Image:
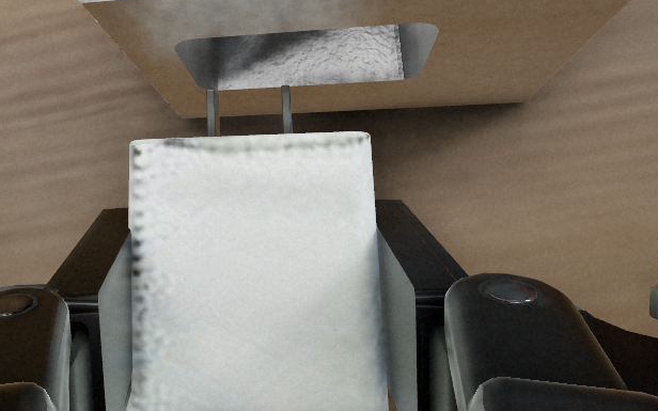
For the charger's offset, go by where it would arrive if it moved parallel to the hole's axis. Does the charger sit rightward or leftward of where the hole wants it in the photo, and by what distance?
Leftward, 9.6 mm
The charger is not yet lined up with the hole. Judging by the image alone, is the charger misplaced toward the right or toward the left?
Toward the left
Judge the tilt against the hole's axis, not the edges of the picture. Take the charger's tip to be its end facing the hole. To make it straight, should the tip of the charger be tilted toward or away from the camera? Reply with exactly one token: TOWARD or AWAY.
AWAY
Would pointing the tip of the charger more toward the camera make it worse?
Yes
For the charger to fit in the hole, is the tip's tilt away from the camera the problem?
No
